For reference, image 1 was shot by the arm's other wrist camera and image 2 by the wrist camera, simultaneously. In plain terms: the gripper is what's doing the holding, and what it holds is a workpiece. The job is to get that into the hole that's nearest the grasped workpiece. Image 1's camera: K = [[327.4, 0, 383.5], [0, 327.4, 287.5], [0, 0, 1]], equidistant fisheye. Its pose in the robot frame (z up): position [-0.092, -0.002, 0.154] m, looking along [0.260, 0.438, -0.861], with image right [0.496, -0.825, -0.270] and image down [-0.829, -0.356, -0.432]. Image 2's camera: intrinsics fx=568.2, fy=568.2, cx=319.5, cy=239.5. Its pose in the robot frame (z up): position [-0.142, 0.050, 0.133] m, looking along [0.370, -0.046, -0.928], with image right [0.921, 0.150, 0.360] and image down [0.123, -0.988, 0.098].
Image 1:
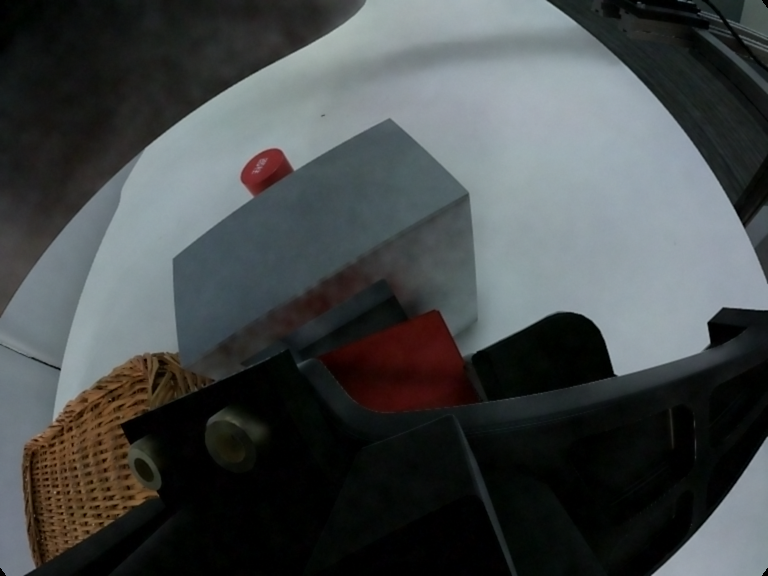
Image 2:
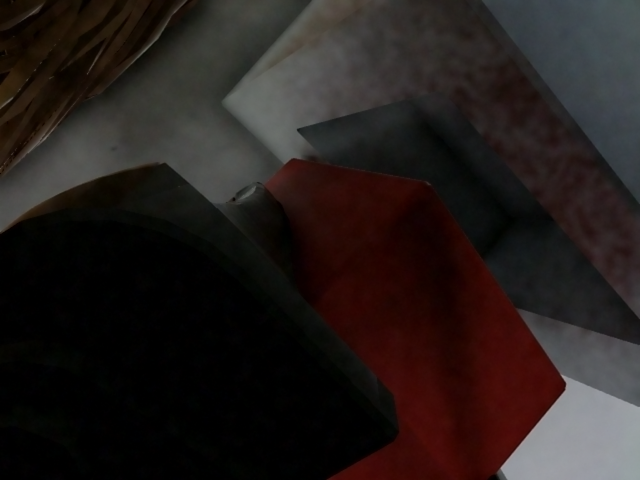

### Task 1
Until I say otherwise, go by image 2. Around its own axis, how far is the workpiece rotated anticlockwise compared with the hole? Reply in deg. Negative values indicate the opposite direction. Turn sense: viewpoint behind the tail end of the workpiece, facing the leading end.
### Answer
-7
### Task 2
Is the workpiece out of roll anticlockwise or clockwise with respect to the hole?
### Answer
clockwise
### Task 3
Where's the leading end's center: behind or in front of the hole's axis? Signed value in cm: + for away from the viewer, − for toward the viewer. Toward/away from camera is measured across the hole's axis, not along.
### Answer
+1.74
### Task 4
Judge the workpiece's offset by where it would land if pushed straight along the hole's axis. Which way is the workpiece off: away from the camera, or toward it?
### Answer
away
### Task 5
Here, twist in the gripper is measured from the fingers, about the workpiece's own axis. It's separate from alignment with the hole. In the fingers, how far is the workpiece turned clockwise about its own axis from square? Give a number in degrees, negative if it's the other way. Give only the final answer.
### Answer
+7
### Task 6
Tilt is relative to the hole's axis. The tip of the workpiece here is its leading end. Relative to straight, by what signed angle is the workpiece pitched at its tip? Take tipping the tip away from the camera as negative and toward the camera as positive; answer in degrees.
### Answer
-2°
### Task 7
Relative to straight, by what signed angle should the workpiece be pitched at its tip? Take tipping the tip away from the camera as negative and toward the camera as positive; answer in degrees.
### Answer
+2°
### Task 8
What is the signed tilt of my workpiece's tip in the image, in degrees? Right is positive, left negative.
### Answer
5°
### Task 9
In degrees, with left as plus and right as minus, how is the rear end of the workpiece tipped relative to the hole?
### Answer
+5°
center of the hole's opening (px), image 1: [340, 348]
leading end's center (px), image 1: [377, 358]
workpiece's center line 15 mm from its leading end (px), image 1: [392, 394]
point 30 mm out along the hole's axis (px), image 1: [377, 427]
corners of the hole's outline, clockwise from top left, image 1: [238, 364], [384, 277], [417, 334], [314, 392]
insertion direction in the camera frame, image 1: [-0.43, -0.75, 0.51]
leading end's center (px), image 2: [418, 259]
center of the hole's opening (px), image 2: [452, 223]
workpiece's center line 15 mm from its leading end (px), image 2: [365, 315]
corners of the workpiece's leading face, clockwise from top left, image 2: [292, 155], [430, 178], [572, 387], [411, 303]
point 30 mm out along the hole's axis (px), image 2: [340, 370]
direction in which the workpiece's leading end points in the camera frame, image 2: [0.69, -0.70, 0.18]
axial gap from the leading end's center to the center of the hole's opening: 0.40 cm
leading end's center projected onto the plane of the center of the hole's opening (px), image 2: [430, 243]
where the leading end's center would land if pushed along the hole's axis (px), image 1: [373, 349]
